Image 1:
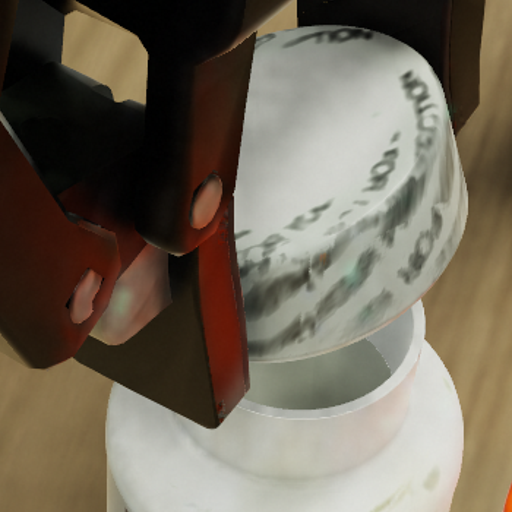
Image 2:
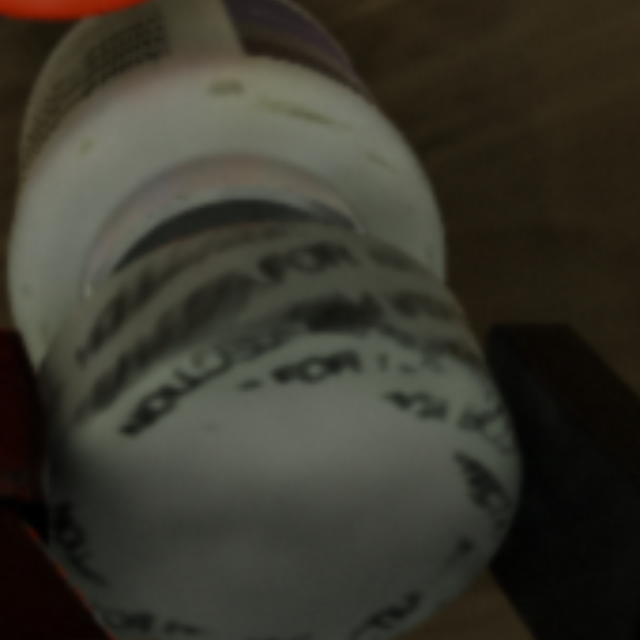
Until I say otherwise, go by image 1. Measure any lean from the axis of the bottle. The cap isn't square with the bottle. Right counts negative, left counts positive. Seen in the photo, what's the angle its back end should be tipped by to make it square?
-20.0°
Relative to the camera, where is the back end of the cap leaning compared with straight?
Away from the camera
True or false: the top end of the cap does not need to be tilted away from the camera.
True
